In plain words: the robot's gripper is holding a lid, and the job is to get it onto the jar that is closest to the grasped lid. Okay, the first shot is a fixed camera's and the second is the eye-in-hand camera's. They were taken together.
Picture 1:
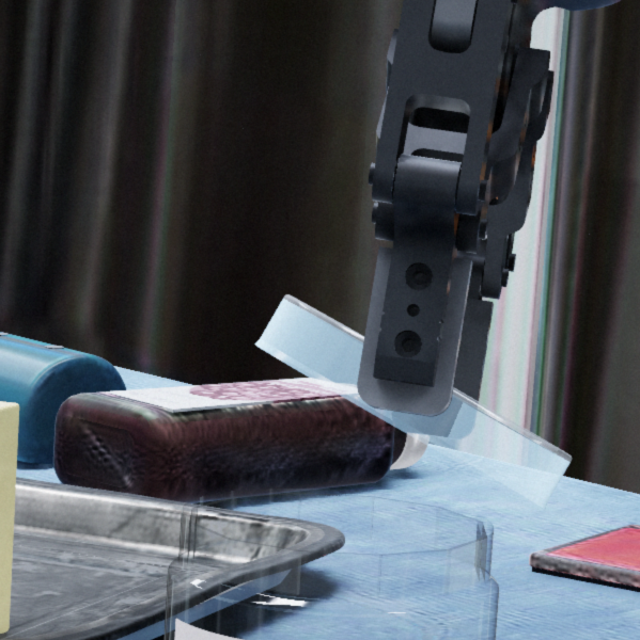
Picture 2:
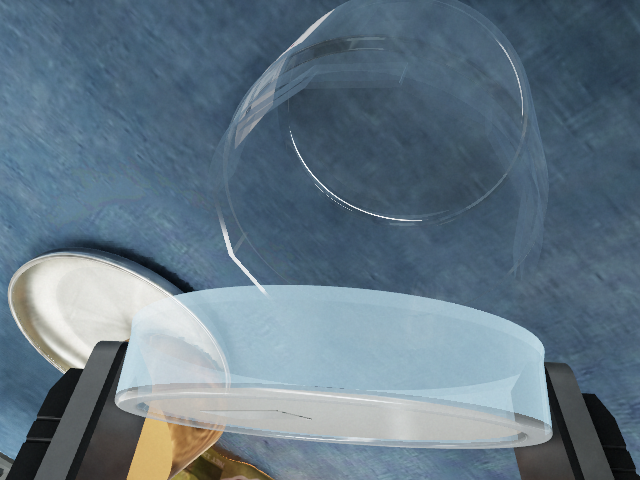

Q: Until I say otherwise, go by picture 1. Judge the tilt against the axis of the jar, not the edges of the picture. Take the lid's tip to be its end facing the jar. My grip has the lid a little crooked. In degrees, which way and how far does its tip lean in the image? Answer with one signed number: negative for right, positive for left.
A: 26.2°
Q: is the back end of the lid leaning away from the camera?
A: yes
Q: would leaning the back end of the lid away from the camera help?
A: no
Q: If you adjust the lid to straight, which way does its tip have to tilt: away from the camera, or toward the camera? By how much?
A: Away from the camera, 8.0 degrees
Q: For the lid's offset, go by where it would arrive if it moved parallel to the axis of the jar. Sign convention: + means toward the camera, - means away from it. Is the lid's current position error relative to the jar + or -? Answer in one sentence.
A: The error is +.
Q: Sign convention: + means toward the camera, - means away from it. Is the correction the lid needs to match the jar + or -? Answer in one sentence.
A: The correction is -.
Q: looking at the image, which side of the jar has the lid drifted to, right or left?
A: right
